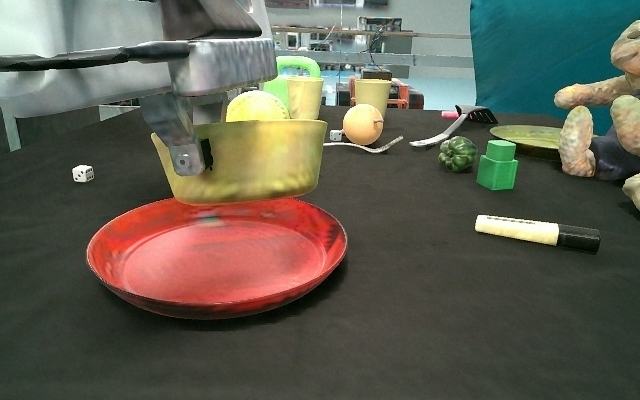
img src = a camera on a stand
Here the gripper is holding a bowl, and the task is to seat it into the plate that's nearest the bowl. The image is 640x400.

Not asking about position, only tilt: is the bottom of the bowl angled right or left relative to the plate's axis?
right

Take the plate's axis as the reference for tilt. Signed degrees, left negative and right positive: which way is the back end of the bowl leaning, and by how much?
-4°

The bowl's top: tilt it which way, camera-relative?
Toward the camera.

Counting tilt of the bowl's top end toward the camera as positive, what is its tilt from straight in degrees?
-17°

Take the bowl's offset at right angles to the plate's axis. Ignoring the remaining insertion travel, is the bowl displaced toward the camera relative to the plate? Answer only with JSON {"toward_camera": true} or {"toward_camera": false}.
{"toward_camera": true}

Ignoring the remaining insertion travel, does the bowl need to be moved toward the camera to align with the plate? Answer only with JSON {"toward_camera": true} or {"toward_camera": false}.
{"toward_camera": false}

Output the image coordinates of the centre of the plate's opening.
[224, 233]

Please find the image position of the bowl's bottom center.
[248, 198]

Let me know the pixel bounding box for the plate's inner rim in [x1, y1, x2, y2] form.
[89, 192, 345, 301]

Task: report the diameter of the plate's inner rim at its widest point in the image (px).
256 px

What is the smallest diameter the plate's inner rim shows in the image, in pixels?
108 px

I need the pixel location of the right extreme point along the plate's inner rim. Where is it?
[341, 227]

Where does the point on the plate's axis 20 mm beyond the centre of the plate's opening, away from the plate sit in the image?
[222, 209]

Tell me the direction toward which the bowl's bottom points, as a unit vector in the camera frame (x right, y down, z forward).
[0.08, 0.99, 0.08]

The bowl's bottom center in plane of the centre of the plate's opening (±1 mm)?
no

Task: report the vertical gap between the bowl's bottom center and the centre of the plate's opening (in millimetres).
35.0 mm

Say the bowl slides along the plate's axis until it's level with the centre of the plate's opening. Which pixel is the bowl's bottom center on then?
[249, 243]

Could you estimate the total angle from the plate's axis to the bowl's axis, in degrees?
17°
